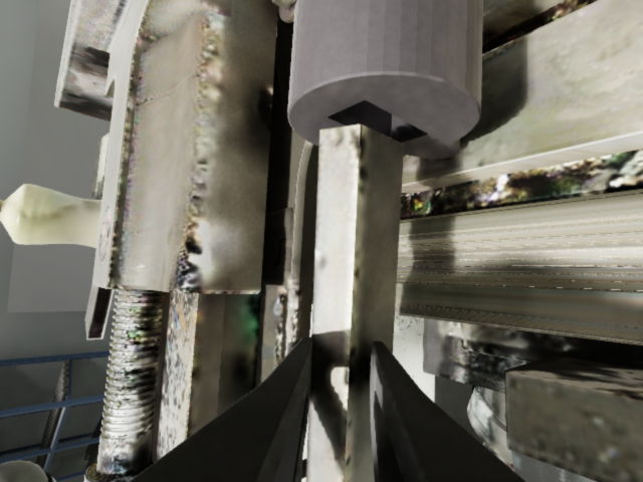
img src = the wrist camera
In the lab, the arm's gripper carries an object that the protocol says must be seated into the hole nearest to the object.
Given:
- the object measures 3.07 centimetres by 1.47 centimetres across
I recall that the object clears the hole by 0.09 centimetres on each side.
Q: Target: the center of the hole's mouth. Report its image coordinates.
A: (379, 126)

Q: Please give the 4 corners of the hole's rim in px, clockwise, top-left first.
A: (326, 117), (365, 99), (429, 134), (390, 145)

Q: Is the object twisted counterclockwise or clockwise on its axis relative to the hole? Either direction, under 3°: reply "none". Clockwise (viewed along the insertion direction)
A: clockwise

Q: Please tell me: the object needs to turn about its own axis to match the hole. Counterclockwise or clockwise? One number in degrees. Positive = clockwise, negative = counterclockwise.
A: -14

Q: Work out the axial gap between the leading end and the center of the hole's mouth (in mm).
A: 5 mm

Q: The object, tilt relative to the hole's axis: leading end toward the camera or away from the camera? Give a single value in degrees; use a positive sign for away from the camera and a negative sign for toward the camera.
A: -9

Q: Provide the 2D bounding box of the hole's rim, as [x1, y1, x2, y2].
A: [326, 99, 429, 145]

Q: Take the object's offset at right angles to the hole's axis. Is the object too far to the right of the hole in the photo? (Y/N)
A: N

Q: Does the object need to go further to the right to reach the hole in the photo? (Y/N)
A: Y

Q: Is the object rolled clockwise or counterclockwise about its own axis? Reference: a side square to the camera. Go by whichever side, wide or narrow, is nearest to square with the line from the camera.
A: counterclockwise

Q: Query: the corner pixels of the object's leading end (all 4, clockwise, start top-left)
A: (318, 129), (360, 122), (404, 144), (367, 147)

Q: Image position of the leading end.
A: (364, 137)

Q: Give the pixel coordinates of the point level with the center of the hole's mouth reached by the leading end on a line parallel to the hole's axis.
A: (365, 122)

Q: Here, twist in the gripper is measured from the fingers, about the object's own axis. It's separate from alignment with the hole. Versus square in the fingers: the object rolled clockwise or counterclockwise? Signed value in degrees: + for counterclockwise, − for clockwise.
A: 33

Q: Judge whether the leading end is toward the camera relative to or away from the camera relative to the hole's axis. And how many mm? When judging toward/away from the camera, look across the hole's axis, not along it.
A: toward, 2 mm

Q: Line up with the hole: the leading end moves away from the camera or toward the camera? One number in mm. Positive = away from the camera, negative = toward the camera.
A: 2
